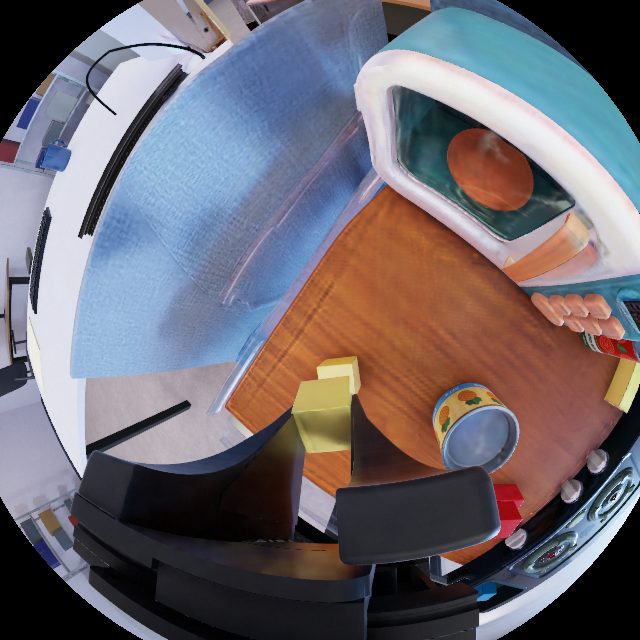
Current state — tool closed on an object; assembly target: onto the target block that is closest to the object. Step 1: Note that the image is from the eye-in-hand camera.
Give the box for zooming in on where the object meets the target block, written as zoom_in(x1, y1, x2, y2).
zoom_in(280, 340, 410, 470)
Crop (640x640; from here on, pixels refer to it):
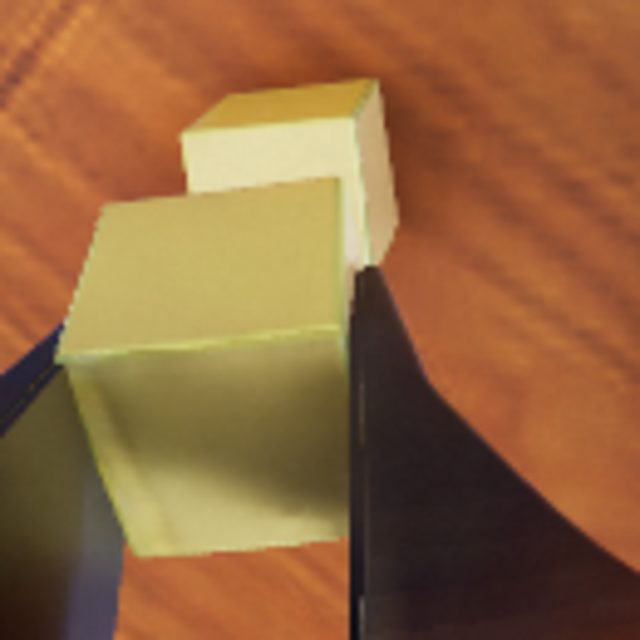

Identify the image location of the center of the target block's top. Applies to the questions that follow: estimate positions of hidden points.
[276, 208]

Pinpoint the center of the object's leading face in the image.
[246, 291]

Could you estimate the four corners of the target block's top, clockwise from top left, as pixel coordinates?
[177, 132], [353, 114], [376, 283], [204, 294]

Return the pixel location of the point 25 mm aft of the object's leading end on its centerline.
[231, 429]

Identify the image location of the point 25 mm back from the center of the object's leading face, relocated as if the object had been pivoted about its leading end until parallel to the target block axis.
[188, 378]

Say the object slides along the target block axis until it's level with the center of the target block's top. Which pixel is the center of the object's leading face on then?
[325, 168]

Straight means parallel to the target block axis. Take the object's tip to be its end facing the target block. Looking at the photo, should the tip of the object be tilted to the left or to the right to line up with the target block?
To the right.

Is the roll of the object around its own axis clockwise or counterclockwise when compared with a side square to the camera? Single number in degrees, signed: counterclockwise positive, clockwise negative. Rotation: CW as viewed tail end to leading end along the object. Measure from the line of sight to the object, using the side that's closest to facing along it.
16.5

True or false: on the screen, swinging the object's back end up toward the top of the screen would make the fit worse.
False

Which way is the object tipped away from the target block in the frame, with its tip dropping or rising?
rising

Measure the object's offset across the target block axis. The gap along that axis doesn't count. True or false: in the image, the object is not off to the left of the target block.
True

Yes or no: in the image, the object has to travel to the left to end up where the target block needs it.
Yes

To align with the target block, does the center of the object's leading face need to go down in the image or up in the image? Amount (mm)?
Down, 7.5 mm
